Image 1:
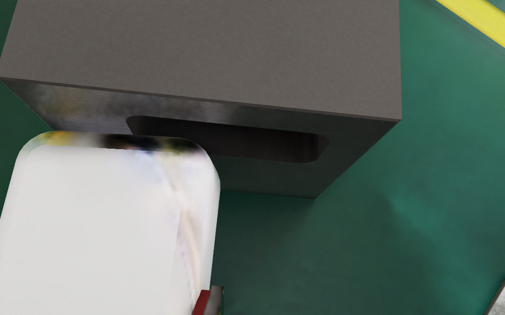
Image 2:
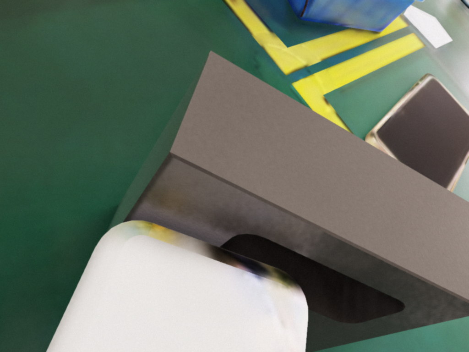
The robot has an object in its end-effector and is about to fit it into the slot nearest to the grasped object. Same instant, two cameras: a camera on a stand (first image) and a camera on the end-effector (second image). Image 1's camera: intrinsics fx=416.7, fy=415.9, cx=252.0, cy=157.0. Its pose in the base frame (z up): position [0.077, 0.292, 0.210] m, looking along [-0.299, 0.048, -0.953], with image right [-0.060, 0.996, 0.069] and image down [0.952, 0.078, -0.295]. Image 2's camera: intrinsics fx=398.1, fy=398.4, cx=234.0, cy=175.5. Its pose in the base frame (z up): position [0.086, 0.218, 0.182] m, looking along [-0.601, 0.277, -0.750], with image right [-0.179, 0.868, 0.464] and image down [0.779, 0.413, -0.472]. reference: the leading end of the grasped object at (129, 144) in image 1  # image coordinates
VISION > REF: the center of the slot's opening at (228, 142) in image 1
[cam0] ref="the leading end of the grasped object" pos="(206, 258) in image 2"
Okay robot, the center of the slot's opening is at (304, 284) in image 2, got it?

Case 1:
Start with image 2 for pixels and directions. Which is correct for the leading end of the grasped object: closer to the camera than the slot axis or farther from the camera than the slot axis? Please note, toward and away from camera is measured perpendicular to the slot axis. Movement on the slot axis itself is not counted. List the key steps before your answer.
Image 2: leading end at (206, 258), slot at (304, 284)
Image 1: leading end at (129, 144), slot at (228, 142)
Let g be the gap along the axis, d the offset away from image 2's camera, and s the offset to the right in image 2
s ≈ -32.6 mm
In image 2 it looks -3.6 mm out along the axis: 0.91 g + 0.41 d + 0.05 s = -3.6
In image 1 it looks -33.7 mm across the axis (right is positive): 0.46 d + 0.89 s = -33.7
Solving: g = 2.4 mm, d = -10.2 mm
Answer: Closer
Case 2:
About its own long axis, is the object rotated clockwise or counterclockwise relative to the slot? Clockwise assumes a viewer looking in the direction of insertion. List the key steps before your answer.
Across its leading end, its midline runs from (129, 230) to (279, 284)
Matched to the slot, that would run from (131, 226) to (274, 287)
So it's rolled about 8° counterclockwise
Answer: Counterclockwise
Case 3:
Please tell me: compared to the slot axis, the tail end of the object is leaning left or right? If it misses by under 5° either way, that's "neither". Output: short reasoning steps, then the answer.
Leading end at (206, 258)
20 mm back along its center line: (189, 320)
If it were straight, that would be at (189, 321)
The difference has a component of 0.1 px right
At about 3.47 px/mm, that's 0.1 / 3.47 = 0.0 mm
Its tail end leans asin(0.0 / 20) = 0° that way
Answer: neither
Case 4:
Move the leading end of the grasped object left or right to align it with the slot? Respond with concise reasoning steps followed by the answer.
Leading end at (206, 258), slot at (304, 284)
Gap along the axis ≈ 2.6 mm
Pushed straight in, it lands at (208, 251)
Its miss has a component of 100.3 px left
Scale that way ≈ 3.08 px/mm
Offset = 100.3 / 3.08 = 32.6 mm
Answer: Right
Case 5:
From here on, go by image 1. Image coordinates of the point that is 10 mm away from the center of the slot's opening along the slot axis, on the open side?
(225, 170)
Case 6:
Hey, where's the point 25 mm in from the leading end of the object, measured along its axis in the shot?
(116, 215)
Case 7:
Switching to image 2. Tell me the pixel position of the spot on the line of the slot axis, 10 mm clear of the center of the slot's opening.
(301, 314)
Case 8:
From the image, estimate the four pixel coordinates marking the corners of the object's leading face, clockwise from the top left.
(135, 212), (297, 271), (263, 295), (123, 246)
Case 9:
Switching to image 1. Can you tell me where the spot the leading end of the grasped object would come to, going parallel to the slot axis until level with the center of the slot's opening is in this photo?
(130, 137)
